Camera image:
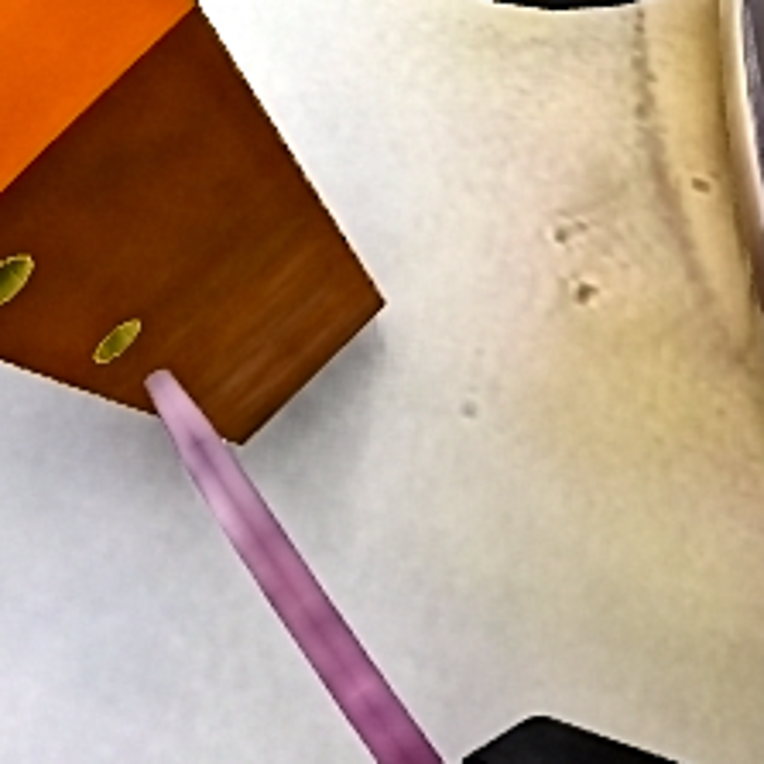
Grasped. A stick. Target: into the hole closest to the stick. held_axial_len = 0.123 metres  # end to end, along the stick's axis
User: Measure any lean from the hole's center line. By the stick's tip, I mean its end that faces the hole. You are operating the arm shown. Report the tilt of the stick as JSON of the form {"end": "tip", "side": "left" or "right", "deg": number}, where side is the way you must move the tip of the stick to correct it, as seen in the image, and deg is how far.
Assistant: {"end": "tip", "side": "left", "deg": 9}

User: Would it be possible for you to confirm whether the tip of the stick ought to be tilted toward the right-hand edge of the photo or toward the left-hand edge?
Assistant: It ought to be tilted toward the left-hand edge.

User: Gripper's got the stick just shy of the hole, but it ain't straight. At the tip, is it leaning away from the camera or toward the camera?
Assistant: Away

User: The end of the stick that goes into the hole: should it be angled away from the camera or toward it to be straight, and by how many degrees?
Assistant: Toward the camera, 11°
